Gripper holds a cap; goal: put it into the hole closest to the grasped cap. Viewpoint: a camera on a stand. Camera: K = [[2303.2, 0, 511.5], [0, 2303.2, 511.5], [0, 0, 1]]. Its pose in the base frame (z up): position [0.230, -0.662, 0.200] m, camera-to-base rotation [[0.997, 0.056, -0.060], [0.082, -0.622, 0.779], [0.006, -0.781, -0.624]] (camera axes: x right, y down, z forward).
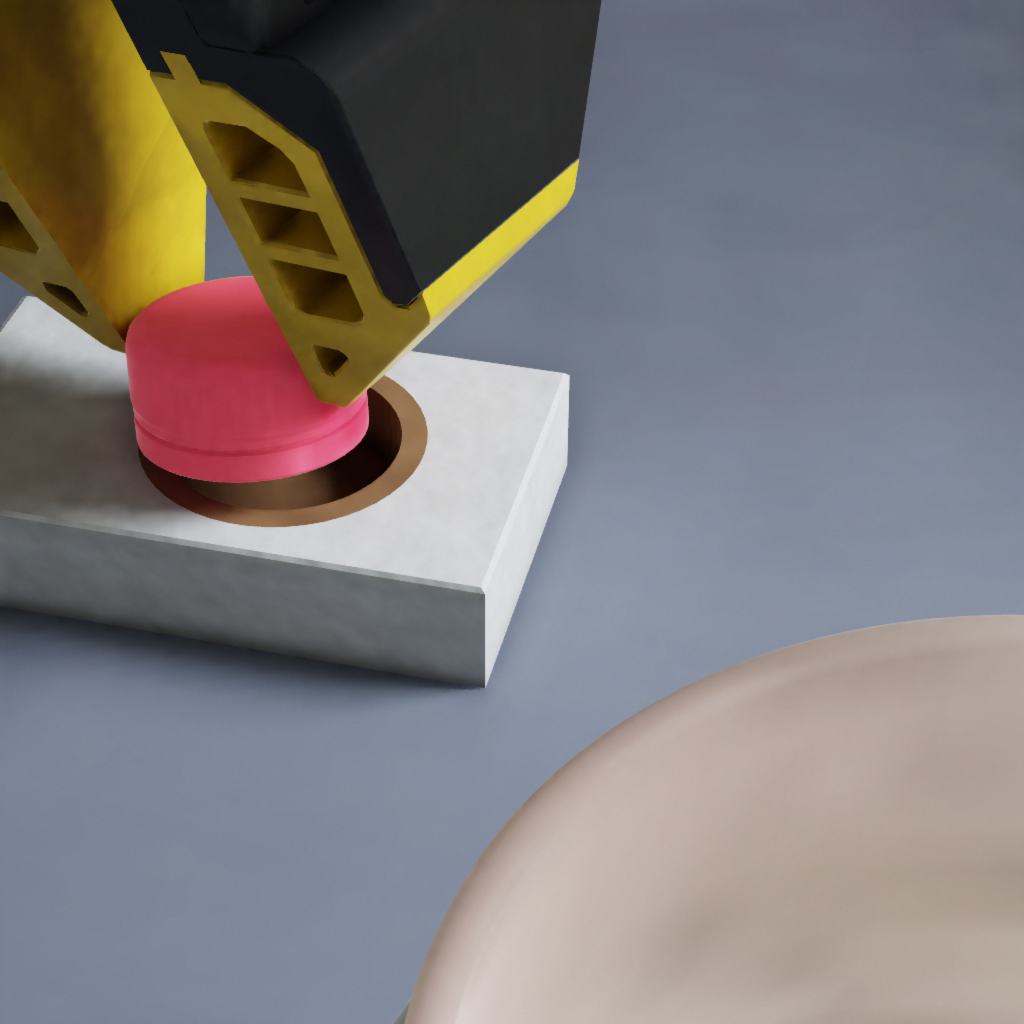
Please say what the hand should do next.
Swing the cap's top 10.1 degrees toward the viewer, pivoting on its lower end. Shift the cap 4.0 mm to the right and 1.8 mm away from the viewer. Then slide it straight in.

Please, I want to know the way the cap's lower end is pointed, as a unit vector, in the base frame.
[0.05, -0.17, -0.98]

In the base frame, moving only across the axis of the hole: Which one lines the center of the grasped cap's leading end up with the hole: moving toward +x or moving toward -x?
+x

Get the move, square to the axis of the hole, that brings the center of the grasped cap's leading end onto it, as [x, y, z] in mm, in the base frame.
[3.5, 2.6, 0.0]

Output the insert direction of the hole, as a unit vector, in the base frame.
[0.00, 0.00, -1.00]
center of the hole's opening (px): x=283, y=436
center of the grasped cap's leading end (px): x=253, y=429
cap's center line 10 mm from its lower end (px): x=247, y=362
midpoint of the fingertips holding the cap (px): x=261, y=361
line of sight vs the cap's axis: 63.7 degrees
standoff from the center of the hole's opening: 2.8 mm
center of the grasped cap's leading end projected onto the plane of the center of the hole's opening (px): x=254, y=446
